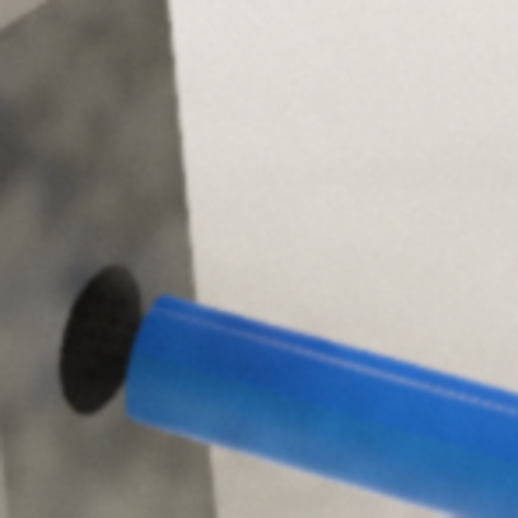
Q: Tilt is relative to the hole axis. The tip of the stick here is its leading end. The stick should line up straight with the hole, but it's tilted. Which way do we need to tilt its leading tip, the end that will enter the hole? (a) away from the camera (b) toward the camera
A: a

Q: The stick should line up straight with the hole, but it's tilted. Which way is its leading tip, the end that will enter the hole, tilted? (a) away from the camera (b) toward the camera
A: b

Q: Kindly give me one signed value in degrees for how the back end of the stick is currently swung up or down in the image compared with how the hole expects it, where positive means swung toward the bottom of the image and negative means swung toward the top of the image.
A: +4°

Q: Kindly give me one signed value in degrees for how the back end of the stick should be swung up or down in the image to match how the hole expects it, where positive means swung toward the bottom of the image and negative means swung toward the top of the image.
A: -4°

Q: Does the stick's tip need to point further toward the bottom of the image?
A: Yes

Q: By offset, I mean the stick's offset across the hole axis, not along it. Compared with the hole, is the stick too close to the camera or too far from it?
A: Too far
